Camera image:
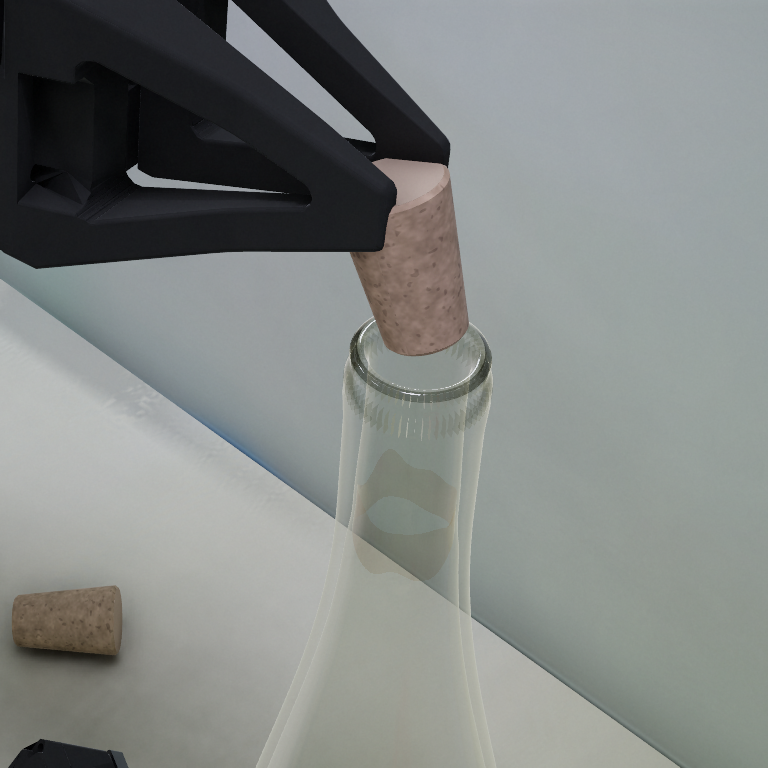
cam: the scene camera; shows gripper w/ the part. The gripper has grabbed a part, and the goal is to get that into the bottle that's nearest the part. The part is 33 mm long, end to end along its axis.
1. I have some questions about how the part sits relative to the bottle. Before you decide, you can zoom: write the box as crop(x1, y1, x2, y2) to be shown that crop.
crop(220, 140, 520, 440)
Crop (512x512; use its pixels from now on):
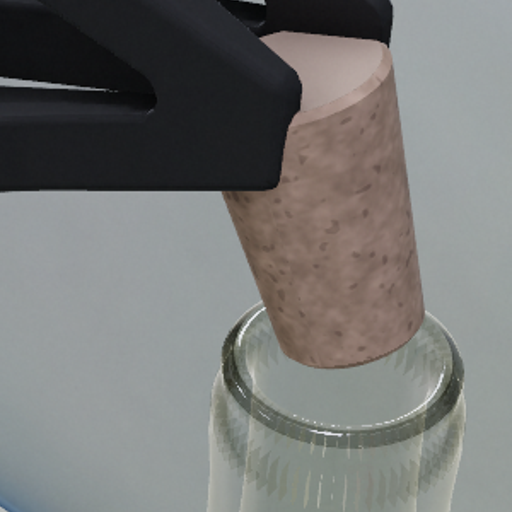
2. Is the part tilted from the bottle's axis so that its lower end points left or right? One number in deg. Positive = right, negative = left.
17
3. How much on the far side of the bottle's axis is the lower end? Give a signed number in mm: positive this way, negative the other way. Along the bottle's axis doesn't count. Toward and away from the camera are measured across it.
-1.6
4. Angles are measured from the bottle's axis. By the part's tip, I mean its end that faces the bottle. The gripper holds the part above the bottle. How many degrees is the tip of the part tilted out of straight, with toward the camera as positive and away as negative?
+10°
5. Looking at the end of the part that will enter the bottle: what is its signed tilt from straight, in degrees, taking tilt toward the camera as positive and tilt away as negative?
10°
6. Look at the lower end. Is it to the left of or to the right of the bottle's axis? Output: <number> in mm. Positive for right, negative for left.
0.8
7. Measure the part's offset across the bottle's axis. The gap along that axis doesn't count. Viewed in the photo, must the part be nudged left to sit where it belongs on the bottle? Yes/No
Yes
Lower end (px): (353, 333)
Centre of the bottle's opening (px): (343, 357)
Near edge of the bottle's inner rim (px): (337, 422)
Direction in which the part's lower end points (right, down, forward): [0.22, 0.84, 0.49]
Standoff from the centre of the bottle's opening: 5.1 mm
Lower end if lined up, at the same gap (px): (346, 323)
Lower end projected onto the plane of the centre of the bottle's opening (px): (350, 367)
